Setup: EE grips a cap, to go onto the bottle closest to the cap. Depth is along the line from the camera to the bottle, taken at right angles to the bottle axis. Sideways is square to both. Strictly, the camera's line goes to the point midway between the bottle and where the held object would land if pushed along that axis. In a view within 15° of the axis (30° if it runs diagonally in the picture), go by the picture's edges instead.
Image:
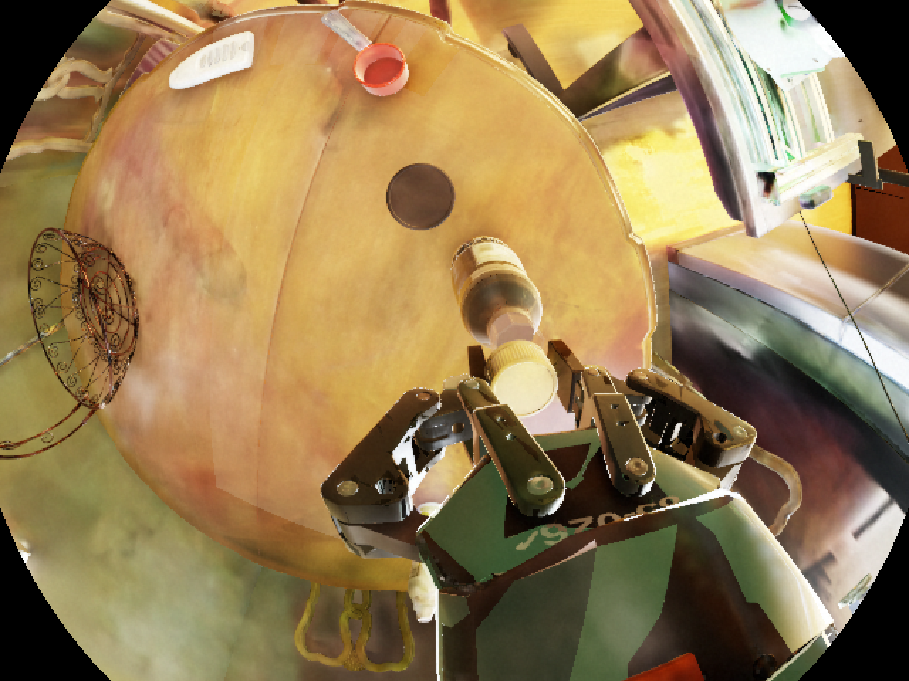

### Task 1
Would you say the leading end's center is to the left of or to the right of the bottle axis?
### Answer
left

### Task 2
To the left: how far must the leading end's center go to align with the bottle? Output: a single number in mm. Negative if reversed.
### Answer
-6

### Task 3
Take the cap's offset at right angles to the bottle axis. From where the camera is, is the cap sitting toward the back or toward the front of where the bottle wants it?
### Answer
back

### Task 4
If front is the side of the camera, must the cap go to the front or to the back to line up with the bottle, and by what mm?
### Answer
To the front, 8 mm.

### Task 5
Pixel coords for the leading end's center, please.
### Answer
[516, 370]

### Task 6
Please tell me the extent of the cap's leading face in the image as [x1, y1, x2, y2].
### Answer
[483, 339, 548, 398]

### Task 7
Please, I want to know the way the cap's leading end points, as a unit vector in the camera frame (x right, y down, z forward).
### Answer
[-0.03, -0.39, 0.92]

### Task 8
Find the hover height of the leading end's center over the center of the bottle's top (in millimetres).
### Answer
8 mm

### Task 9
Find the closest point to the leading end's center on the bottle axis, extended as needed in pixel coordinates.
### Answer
[522, 353]

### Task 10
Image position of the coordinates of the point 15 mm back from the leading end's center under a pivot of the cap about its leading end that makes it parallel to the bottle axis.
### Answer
[522, 386]

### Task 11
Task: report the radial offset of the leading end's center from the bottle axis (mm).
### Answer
10 mm
